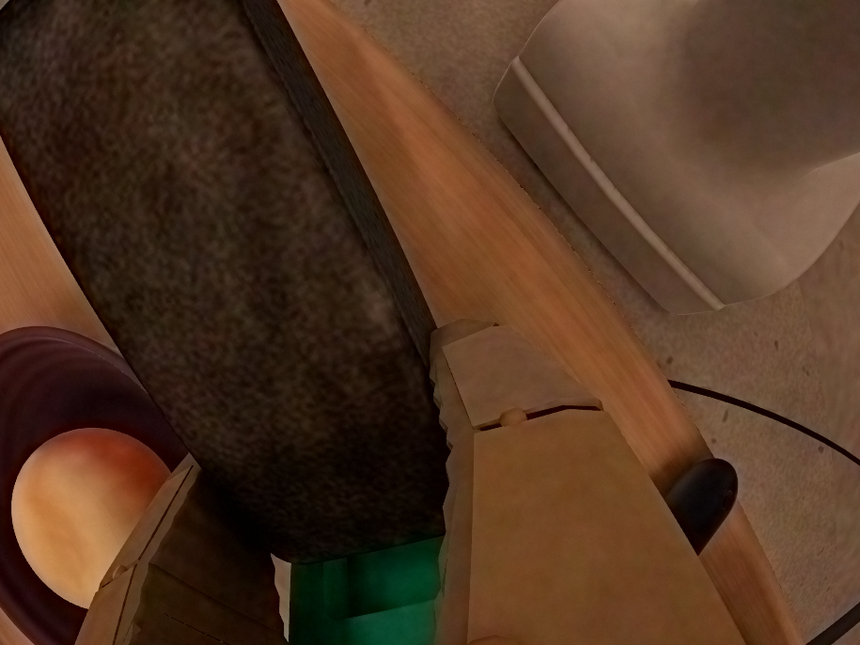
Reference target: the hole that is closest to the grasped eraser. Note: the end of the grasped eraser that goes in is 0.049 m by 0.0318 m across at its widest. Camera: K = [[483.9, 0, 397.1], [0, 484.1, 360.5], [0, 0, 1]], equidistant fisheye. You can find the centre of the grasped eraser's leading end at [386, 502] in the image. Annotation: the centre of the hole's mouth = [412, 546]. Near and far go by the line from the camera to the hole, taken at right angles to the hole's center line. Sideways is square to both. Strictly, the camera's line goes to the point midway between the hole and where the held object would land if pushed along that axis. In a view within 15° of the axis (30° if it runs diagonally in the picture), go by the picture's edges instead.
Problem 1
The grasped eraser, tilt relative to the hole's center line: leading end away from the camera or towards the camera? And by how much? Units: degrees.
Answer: 10° towards
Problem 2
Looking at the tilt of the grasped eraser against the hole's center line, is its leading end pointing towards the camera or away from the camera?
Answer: Towards
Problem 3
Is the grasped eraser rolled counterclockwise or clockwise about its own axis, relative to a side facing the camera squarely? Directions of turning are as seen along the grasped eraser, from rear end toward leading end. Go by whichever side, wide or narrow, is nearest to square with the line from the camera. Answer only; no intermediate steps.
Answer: Clockwise
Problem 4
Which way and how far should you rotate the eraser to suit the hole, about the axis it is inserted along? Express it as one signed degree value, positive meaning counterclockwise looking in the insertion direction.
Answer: +6°
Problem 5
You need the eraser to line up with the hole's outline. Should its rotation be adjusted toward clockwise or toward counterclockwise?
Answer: It should be adjusted toward counterclockwise.
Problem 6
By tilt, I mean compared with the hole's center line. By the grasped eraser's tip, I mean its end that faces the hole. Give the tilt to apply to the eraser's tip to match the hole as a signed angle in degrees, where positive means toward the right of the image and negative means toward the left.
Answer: -2°
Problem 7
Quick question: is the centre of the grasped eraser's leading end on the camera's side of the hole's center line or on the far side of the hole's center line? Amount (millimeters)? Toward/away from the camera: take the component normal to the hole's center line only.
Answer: 2 mm to the far side
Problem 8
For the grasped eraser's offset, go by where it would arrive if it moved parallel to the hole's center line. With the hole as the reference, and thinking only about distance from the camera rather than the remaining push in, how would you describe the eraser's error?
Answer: Further from the camera than the target
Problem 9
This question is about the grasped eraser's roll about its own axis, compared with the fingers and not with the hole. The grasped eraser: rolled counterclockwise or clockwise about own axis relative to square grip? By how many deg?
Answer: 6° clockwise
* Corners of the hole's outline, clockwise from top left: [323, 519], [491, 471], [524, 573], [324, 622]
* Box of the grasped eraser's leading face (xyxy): [296, 434, 479, 570]
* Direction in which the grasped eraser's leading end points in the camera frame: [0.40, 0.81, 0.43]
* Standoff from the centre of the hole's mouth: 19 mm
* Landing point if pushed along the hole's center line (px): [410, 542]
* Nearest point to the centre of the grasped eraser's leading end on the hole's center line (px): [389, 506]
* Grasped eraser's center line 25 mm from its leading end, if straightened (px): [346, 430]
